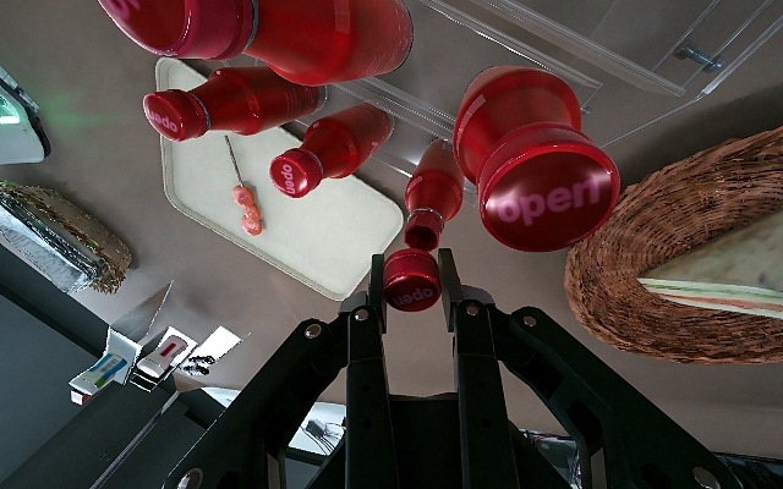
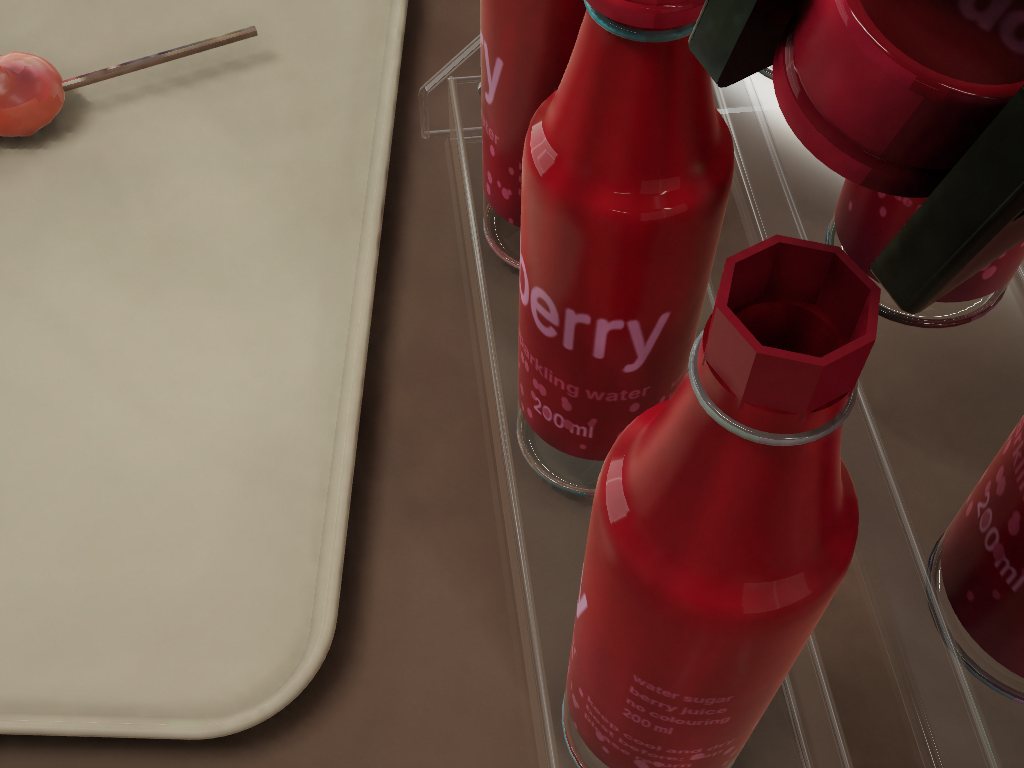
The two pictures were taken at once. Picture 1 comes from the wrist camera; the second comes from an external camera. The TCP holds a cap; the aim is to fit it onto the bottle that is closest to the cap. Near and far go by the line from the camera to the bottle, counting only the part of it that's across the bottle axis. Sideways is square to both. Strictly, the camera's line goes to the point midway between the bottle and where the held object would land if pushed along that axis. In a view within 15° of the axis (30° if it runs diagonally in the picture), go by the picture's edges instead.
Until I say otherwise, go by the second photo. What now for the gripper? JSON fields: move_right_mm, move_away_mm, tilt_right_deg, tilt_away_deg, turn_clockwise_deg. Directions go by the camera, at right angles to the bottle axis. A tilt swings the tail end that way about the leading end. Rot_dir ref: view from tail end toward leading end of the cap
{"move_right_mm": -2.3, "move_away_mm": -3.4, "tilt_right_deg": -11, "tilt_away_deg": 7, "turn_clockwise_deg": 0}
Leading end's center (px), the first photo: (410, 270)
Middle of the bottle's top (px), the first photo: (421, 238)
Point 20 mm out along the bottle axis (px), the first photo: (415, 257)
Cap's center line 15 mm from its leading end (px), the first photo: (411, 291)
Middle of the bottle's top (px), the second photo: (799, 298)
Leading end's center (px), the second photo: (891, 92)
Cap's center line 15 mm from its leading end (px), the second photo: (952, 5)
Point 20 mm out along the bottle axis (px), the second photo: (832, 200)
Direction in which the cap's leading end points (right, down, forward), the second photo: [-0.14, 0.39, 0.91]
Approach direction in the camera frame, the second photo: [-0.01, 0.56, 0.83]
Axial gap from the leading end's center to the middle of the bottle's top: 36.1 mm
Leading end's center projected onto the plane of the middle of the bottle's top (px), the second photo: (821, 285)
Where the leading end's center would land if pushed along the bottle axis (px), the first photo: (421, 233)
